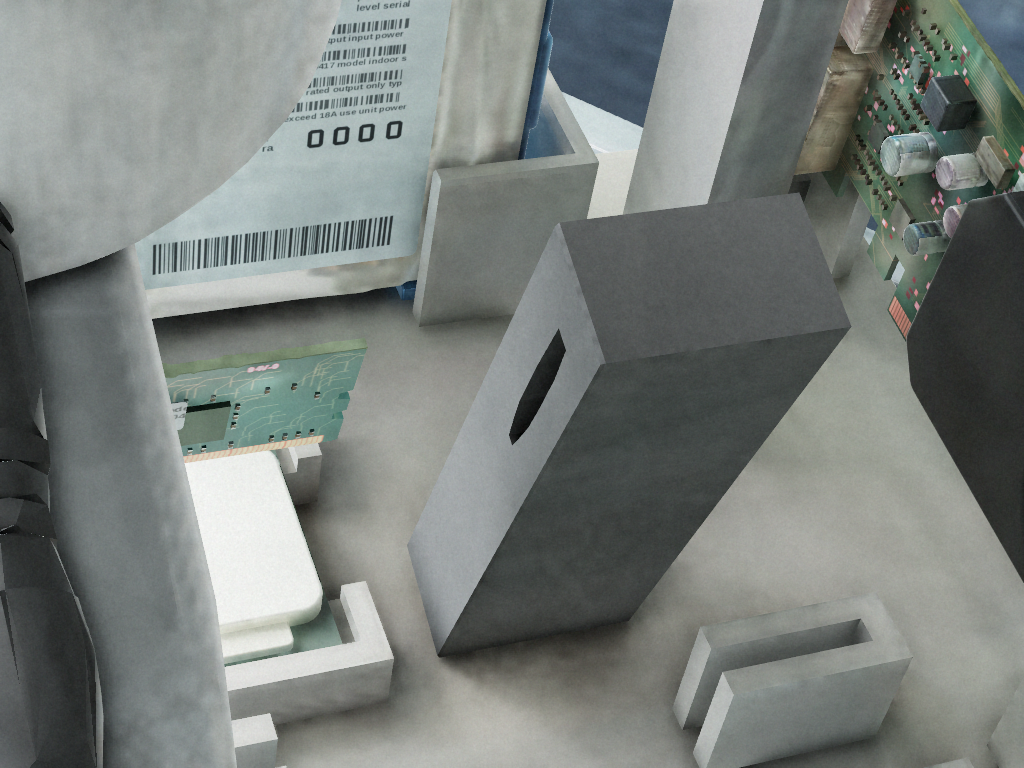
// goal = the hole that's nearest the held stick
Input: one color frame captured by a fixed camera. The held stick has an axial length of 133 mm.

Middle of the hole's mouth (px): (535, 392)
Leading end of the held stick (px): (350, 391)
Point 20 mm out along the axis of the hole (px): (406, 412)
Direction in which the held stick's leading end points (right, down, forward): [0.94, -0.14, 0.31]
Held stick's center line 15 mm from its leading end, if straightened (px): (252, 406)
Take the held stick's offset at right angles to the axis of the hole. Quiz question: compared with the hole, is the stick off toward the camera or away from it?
Away from it
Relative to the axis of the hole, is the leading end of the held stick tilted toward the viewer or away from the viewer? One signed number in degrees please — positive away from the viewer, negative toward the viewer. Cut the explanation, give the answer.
-1
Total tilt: 1°
